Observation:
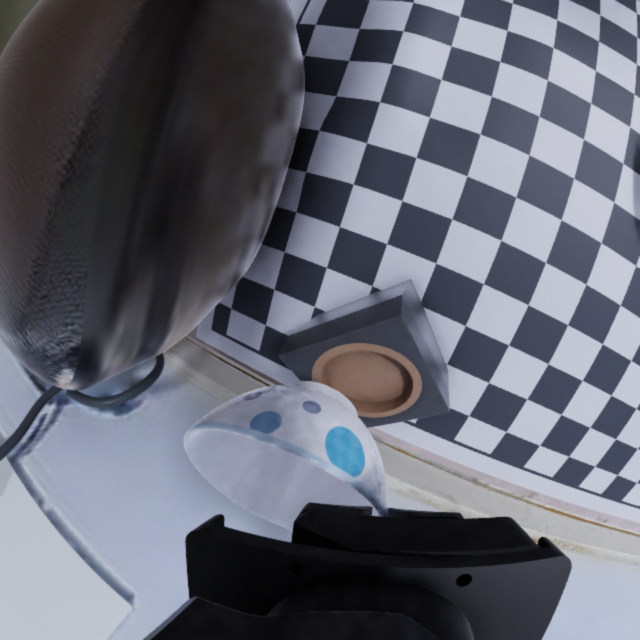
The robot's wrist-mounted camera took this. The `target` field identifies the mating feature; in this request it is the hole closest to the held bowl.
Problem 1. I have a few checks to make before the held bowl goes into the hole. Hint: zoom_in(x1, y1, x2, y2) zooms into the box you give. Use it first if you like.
zoom_in(170, 250, 490, 570)
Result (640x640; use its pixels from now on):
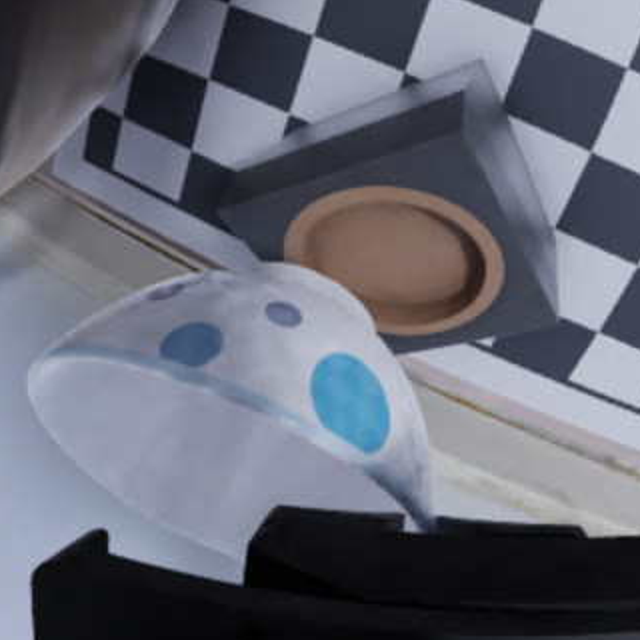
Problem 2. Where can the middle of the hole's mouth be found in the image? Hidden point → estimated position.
[391, 269]
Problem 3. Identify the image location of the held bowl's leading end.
[298, 319]
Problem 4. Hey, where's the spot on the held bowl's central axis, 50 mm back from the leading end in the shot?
[236, 448]
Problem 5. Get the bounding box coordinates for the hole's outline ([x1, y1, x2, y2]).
[300, 201, 485, 325]
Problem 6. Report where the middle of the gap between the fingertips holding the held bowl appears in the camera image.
[416, 537]
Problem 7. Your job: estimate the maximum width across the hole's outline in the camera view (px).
187 px
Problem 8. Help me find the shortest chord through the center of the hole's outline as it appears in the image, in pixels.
122 px
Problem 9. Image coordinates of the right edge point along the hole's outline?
[482, 289]
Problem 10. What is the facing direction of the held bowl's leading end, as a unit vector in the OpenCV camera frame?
[0.34, -0.55, 0.76]
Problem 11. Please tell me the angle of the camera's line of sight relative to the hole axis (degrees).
50 deg
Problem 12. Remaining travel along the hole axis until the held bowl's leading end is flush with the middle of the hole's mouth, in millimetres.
32 mm
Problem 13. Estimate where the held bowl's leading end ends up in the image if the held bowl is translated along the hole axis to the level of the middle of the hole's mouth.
[319, 246]
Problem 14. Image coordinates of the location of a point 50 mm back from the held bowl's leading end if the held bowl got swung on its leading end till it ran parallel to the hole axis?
[256, 457]
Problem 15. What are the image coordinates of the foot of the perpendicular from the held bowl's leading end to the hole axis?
[378, 344]
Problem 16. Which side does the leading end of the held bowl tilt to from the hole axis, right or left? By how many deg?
Right, 7 deg
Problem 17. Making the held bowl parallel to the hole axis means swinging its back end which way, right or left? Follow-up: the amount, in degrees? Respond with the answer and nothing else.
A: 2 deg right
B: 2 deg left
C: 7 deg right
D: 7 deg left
C
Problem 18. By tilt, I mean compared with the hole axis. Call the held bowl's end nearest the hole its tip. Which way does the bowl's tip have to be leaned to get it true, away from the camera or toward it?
Toward
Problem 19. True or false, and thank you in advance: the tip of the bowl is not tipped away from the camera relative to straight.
False
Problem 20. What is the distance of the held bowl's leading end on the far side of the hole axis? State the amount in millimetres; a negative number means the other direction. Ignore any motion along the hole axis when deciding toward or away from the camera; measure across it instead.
-4
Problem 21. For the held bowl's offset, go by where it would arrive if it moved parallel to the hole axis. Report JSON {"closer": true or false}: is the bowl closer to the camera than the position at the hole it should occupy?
{"closer": true}
